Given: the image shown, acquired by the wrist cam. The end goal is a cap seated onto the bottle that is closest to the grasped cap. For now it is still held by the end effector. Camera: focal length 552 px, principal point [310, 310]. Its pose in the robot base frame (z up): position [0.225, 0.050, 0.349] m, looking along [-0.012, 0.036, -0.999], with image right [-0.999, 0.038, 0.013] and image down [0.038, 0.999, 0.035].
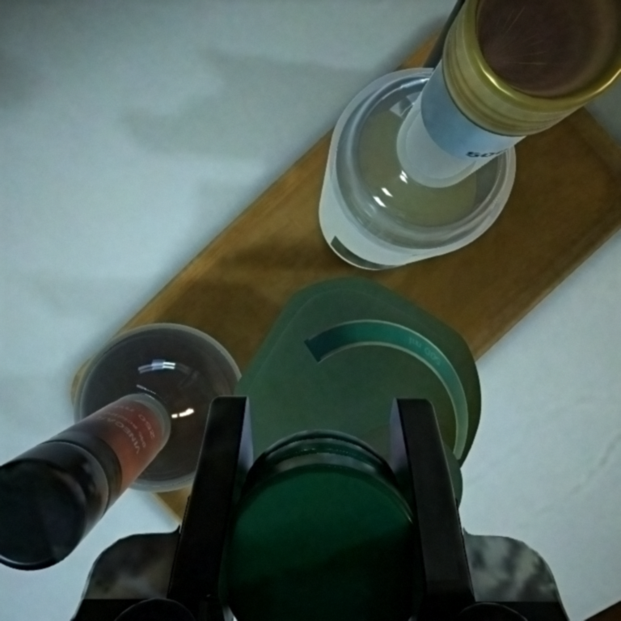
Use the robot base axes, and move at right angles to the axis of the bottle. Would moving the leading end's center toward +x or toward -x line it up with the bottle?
-x
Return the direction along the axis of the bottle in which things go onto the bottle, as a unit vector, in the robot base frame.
[0.00, 0.00, -1.00]
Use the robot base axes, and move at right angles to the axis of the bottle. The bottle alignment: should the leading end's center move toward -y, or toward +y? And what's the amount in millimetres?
2 mm -y
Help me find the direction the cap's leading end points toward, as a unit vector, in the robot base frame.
[-0.02, 0.00, -1.00]
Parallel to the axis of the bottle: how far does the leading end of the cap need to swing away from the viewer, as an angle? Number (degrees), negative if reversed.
0
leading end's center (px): [320, 508]
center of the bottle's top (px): [398, 487]
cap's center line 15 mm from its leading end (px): [321, 543]
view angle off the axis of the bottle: 22 degrees
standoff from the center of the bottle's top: 3 mm
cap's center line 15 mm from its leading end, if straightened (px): [323, 543]
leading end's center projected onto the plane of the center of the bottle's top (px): [319, 502]
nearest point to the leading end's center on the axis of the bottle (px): [401, 492]
